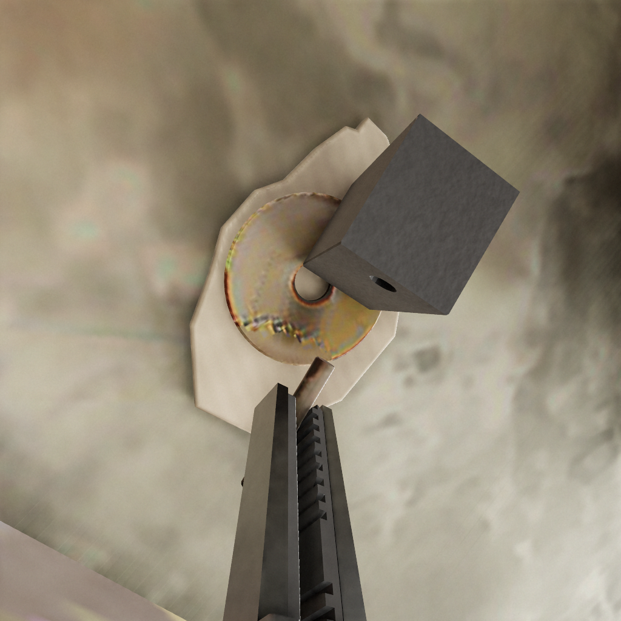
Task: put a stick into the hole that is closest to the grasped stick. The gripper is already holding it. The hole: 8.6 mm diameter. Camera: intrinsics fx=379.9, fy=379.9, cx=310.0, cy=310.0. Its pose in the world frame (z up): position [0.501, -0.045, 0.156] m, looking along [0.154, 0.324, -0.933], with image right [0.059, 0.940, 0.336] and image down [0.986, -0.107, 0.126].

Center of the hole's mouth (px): (382, 283)
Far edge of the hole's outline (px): (381, 286)

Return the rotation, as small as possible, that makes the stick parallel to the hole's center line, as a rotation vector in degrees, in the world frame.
[-3, -3, -2]
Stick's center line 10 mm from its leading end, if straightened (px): (307, 391)
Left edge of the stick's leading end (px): (316, 355)
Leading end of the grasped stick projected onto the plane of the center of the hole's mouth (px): (373, 282)

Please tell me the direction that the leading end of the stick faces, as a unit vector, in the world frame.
[-0.82, 0.57, 0.07]
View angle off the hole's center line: 76.8°
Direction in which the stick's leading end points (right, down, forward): [0.51, -0.86, -0.01]
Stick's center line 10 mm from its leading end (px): (308, 390)

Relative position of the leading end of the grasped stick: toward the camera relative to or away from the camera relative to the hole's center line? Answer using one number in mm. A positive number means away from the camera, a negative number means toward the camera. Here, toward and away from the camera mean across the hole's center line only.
5.0
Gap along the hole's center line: 27.3 mm
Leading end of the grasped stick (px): (325, 361)
